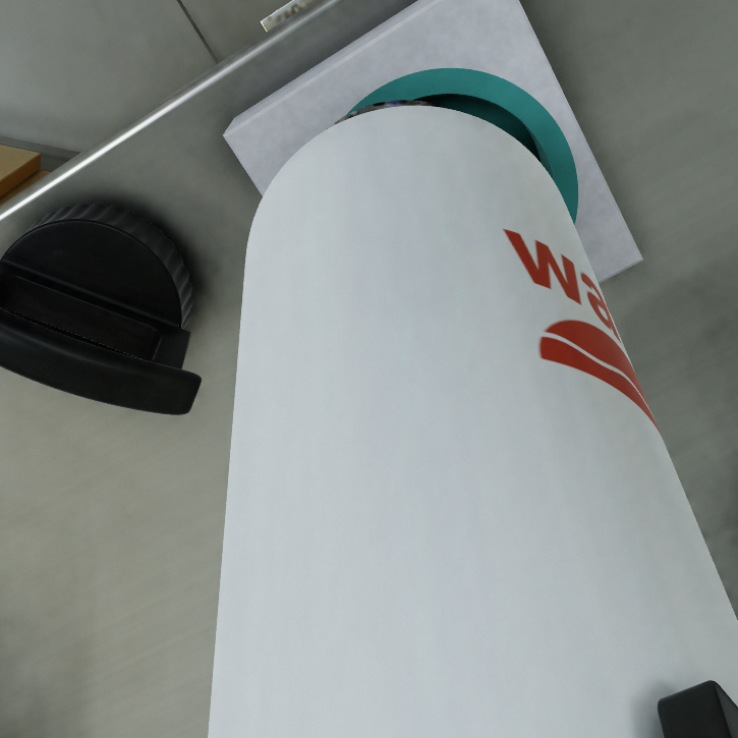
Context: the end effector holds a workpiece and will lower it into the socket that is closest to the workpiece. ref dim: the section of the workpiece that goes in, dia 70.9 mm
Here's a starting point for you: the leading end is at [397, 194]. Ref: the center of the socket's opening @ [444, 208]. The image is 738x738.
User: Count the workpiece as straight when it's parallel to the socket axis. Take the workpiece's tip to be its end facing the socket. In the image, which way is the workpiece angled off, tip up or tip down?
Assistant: Tip up

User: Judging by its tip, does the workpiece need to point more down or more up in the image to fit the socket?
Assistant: down

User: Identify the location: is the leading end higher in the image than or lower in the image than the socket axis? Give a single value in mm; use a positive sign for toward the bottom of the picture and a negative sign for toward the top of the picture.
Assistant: -8
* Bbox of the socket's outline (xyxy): [334, 93, 554, 311]
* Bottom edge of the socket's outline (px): [439, 311]
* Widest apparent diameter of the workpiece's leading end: 204 px
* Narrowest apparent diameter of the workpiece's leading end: 178 px
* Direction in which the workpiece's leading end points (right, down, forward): [-0.04, -0.67, 0.74]
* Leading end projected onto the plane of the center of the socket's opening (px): [395, 184]
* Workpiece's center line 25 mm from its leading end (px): [404, 239]
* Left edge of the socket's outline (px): [333, 208]
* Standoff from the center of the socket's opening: 14 mm
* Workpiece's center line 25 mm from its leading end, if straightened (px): [401, 216]

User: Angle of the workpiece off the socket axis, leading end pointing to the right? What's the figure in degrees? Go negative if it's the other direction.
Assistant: -3
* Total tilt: 16°
